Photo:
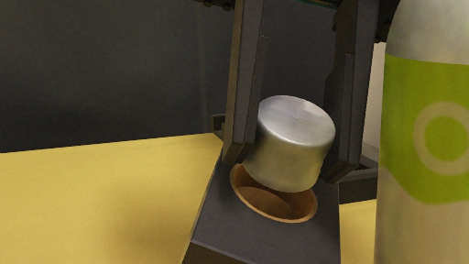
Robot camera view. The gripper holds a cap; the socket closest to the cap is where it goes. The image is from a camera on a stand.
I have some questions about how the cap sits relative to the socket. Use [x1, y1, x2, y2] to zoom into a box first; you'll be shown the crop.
[160, 90, 320, 250]
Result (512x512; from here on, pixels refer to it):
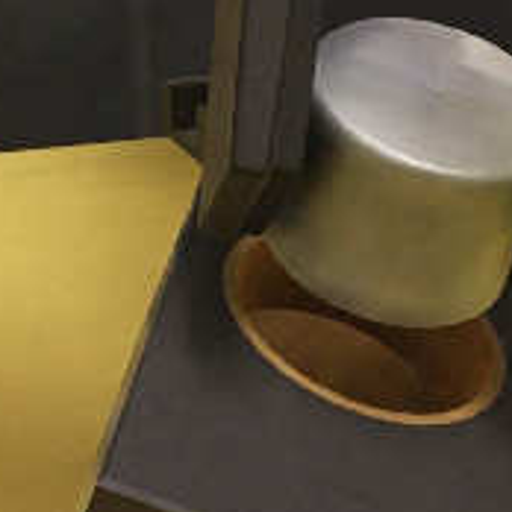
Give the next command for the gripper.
Tilt the cap's back end 4 degrees to the right and 6 degrees away from the viewer, pivoting on its leading end. Move the cap 2.0 mm to the right and 2.0 mm away from the viewer. Then push it straight in.
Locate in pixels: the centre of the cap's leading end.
(381, 245)
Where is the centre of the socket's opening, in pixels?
(365, 316)
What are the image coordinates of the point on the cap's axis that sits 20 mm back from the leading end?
(431, 107)
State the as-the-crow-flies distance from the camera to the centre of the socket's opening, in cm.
19.8 cm
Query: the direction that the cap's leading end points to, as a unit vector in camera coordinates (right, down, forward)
[-0.22, 0.78, 0.58]
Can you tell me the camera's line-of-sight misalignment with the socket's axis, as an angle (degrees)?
56 degrees
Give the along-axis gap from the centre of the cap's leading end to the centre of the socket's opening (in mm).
11.1 mm
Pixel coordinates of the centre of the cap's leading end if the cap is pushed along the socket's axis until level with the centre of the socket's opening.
(346, 317)
